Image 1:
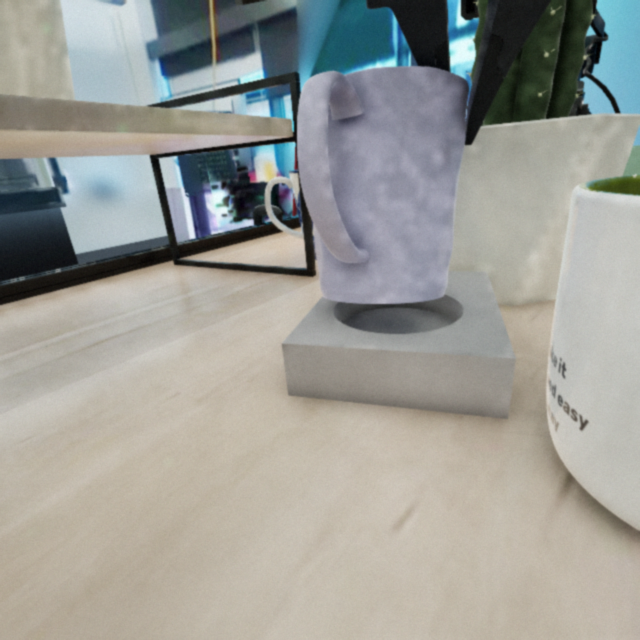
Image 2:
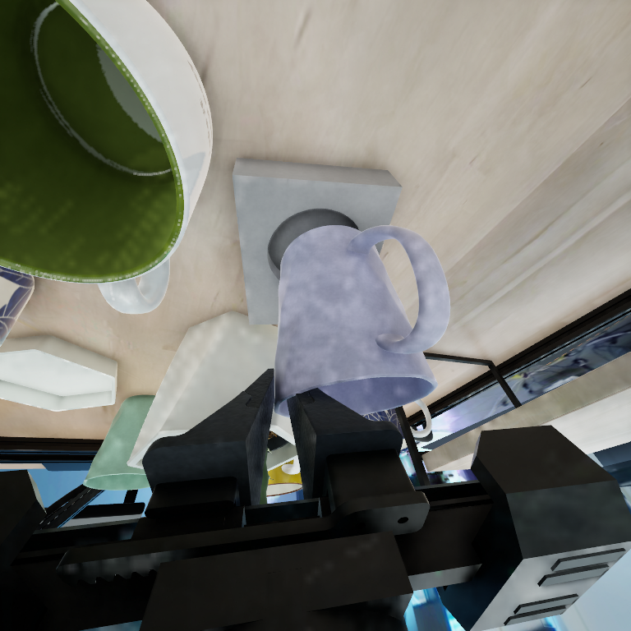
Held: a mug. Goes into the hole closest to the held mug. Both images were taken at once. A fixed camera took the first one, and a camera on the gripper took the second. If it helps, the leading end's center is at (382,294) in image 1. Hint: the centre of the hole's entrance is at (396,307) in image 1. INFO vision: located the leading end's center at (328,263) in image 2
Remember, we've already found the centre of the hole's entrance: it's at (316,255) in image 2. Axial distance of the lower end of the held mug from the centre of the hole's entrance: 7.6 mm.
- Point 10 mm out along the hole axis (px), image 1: (396,290)
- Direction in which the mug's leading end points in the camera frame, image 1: [0.03, 0.98, 0.20]
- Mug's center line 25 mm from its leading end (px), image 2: (333,290)
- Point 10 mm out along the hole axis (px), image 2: (318,263)
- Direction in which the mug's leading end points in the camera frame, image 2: [-0.11, -0.85, 0.52]
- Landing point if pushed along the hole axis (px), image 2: (326,256)
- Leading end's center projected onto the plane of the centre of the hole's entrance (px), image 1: (382,306)
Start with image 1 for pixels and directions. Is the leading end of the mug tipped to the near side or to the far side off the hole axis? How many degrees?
11° to the near side
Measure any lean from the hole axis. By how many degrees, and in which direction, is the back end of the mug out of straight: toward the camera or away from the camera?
11°, away from the camera
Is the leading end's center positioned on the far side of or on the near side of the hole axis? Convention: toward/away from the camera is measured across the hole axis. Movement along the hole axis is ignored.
Far side
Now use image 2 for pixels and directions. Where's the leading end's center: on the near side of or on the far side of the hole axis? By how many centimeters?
0.3 cm to the far side
